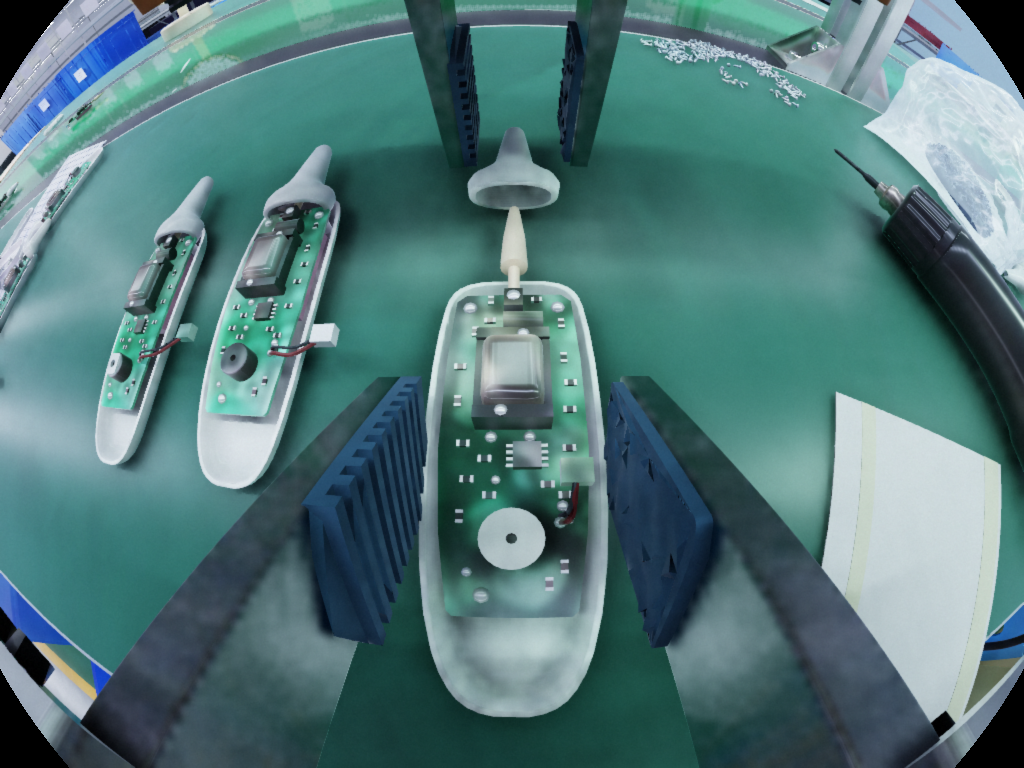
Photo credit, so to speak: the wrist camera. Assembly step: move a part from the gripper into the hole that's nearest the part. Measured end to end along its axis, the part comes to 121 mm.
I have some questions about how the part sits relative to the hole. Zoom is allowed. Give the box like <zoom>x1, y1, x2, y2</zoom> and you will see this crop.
<zoom>440, 130, 600, 290</zoom>
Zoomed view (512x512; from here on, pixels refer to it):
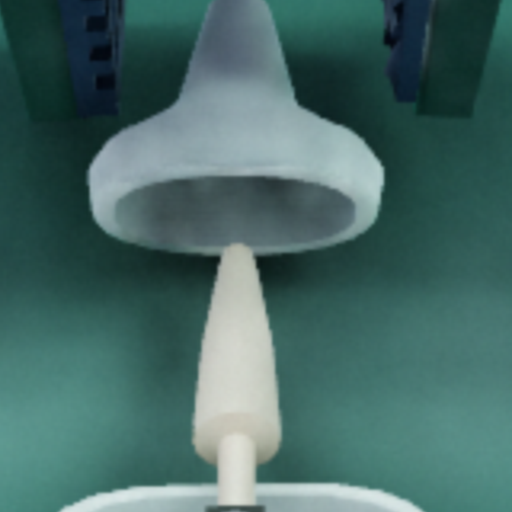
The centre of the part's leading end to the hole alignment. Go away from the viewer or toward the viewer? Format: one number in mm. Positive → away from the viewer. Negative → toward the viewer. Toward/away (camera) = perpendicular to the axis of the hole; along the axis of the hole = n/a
-2.3
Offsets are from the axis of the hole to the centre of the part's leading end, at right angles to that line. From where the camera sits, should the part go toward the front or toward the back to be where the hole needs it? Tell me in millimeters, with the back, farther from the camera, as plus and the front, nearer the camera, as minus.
-2.3 mm
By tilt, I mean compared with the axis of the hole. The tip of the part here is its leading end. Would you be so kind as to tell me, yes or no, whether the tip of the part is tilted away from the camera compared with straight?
Yes
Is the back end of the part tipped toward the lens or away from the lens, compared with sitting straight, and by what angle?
Toward the lens, 8.5°
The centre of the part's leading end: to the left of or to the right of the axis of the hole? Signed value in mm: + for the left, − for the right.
-0.3
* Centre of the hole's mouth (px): [234, 211]
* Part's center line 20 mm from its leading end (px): [236, 402]
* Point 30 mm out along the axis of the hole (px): [229, 474]
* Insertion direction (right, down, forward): [0.01, -0.94, 0.35]
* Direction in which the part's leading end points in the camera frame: [0.01, -0.88, 0.48]
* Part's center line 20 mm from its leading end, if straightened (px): [234, 426]
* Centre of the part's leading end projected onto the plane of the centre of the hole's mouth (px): [238, 229]
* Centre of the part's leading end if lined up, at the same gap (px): [234, 237]
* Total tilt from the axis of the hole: 8.5°
